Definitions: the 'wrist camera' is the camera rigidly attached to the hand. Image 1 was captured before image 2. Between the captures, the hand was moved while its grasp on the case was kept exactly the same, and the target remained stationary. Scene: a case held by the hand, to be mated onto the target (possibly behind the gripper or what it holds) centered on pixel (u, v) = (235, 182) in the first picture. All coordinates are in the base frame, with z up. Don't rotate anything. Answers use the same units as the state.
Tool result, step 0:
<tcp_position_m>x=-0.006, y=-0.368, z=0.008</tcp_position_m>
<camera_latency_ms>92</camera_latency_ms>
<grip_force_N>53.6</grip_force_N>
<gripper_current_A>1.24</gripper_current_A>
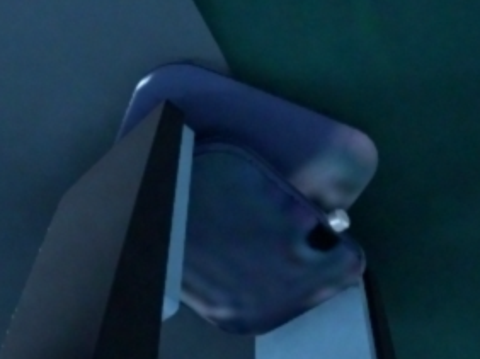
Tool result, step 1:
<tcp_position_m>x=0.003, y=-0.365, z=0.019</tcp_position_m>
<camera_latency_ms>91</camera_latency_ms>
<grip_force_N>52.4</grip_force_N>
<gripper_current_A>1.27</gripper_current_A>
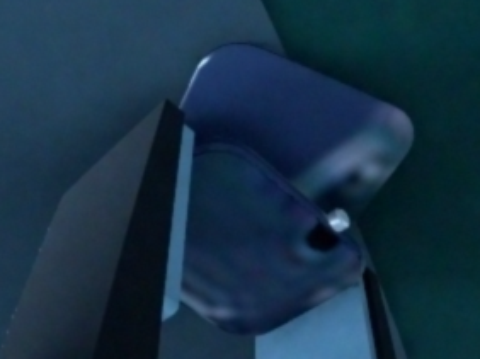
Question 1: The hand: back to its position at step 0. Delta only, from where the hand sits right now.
x=-0.009, y=-0.003, z=-0.011
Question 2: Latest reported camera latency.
91 ms
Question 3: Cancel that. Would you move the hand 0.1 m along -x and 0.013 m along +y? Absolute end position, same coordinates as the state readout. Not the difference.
x=-0.097, y=-0.352, z=0.019
